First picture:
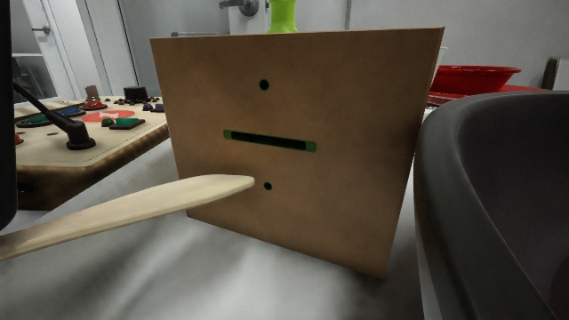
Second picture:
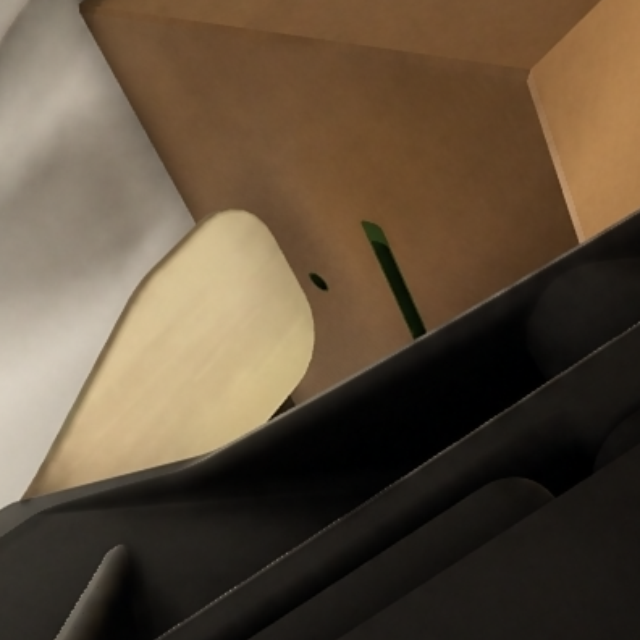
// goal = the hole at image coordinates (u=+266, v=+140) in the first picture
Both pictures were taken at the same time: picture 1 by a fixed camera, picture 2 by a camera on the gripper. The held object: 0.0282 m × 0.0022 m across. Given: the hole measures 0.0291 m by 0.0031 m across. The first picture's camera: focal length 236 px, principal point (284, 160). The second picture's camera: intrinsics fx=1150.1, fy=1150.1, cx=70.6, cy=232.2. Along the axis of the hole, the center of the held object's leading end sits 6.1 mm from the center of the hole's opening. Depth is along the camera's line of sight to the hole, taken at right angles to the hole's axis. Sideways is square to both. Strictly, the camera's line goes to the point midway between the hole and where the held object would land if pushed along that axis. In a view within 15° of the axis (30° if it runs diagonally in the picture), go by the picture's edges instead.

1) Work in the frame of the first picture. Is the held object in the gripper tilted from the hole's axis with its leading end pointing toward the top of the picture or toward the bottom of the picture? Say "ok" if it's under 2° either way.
down

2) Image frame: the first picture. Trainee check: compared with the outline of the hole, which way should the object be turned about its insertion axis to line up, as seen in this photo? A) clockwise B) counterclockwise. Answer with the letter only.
A

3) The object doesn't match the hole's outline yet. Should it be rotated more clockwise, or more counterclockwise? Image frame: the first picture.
It should be rotated more clockwise.

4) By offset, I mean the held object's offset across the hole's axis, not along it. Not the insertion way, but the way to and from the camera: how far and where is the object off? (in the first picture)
17 mm too far from the camera

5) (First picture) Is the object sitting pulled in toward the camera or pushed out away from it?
Pushed out away from the camera, 17 mm.

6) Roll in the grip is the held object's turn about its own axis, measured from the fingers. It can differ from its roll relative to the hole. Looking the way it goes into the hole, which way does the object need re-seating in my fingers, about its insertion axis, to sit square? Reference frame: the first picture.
Counterclockwise

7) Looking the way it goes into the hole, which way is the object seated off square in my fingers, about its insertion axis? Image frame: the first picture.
Clockwise

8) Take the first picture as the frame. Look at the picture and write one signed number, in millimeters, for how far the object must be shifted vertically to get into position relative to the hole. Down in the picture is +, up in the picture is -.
-4 mm

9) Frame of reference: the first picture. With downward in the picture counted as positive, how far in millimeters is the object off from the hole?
+4 mm

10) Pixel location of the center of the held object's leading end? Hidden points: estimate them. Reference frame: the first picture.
(233, 177)

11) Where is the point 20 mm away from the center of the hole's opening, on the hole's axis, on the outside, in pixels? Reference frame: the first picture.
(233, 162)

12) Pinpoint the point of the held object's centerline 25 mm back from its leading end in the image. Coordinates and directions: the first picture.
(172, 196)

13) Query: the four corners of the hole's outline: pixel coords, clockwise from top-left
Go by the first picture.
(230, 131), (306, 141), (305, 150), (231, 139)

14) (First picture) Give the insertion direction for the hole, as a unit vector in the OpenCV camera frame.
[0.40, -0.38, 0.84]

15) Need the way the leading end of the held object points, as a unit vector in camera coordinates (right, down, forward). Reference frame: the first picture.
[0.50, -0.14, 0.86]

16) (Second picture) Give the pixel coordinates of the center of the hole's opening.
(412, 319)

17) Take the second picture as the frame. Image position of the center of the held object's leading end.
(285, 265)

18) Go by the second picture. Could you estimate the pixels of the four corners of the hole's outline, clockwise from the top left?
(369, 239), (387, 244), (452, 393), (435, 385)

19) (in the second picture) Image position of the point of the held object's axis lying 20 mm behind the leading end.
(203, 355)

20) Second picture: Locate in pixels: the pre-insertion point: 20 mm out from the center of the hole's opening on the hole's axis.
(316, 418)

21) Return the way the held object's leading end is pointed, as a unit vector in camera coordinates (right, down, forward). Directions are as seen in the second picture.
[0.64, -0.58, 0.51]

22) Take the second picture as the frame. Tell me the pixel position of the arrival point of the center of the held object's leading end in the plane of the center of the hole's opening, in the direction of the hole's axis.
(314, 237)

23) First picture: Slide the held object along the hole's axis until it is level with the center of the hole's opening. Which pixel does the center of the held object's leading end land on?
(242, 170)

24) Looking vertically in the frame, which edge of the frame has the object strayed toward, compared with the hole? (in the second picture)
The top edge

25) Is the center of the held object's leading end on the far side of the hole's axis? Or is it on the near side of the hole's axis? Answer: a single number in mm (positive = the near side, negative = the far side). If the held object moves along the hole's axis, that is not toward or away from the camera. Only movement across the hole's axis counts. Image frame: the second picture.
-3
